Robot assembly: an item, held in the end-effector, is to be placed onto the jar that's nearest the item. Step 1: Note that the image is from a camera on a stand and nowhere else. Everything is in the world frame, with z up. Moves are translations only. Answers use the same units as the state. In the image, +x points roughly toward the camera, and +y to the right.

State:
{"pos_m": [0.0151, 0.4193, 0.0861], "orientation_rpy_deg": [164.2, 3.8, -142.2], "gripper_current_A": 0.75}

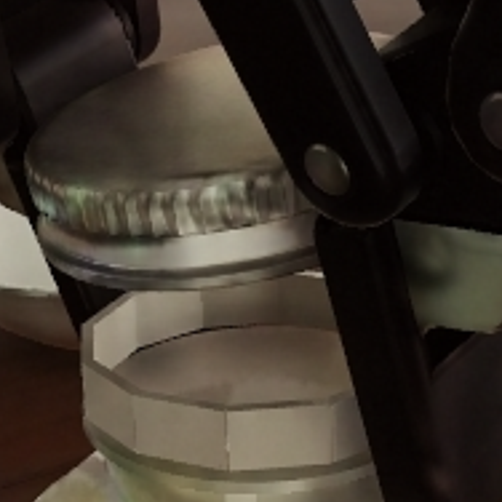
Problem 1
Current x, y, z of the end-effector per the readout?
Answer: [0.0151, 0.4193, 0.0861]
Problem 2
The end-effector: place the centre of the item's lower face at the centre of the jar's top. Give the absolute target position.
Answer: [0.0152, 0.4194, 0.0706]
